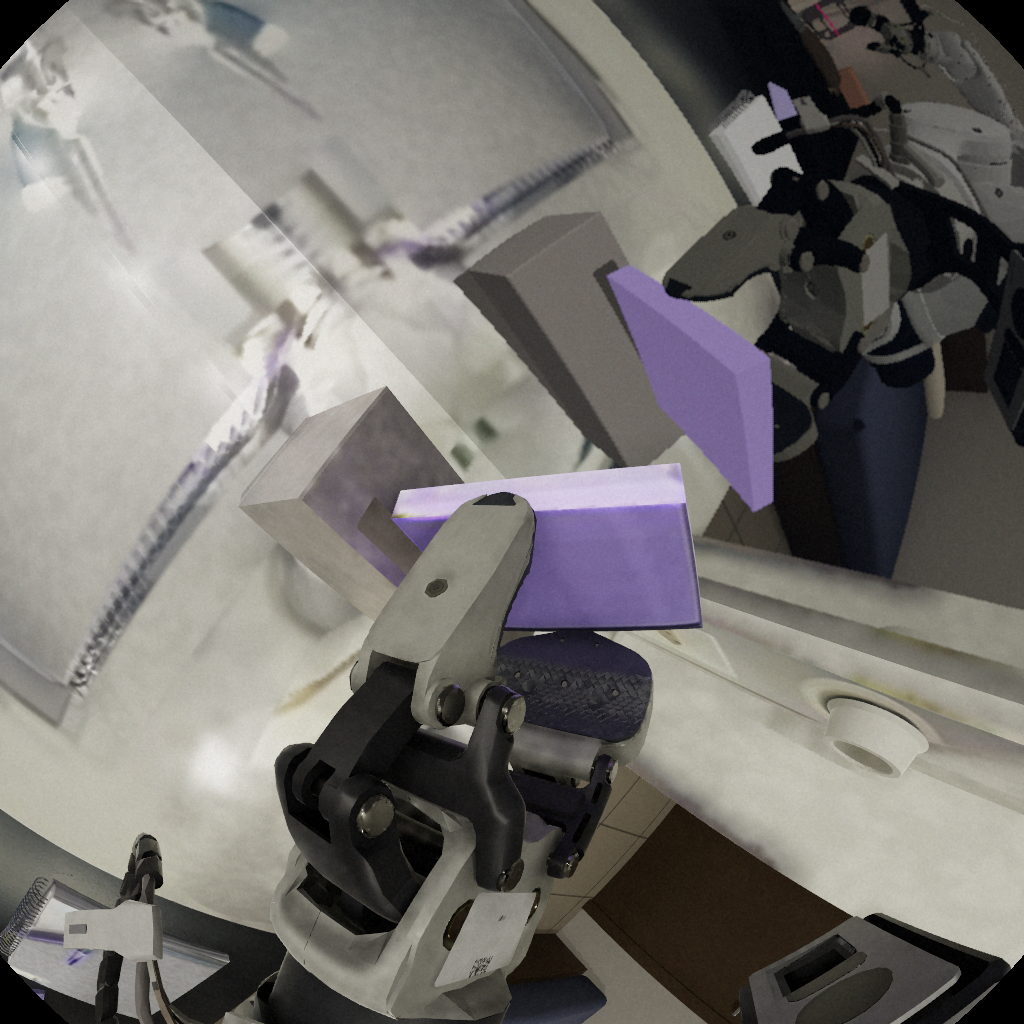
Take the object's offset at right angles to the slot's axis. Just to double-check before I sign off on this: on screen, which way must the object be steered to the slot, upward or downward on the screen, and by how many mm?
Downward, 3 mm

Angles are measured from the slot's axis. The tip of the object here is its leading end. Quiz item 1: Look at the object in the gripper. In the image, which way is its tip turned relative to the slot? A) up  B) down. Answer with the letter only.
B

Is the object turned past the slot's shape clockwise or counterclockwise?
counterclockwise

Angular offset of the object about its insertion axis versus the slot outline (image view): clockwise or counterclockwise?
counterclockwise

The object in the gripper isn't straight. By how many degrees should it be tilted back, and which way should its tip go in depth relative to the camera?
12°, tip away from the camera

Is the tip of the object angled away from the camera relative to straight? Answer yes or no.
no
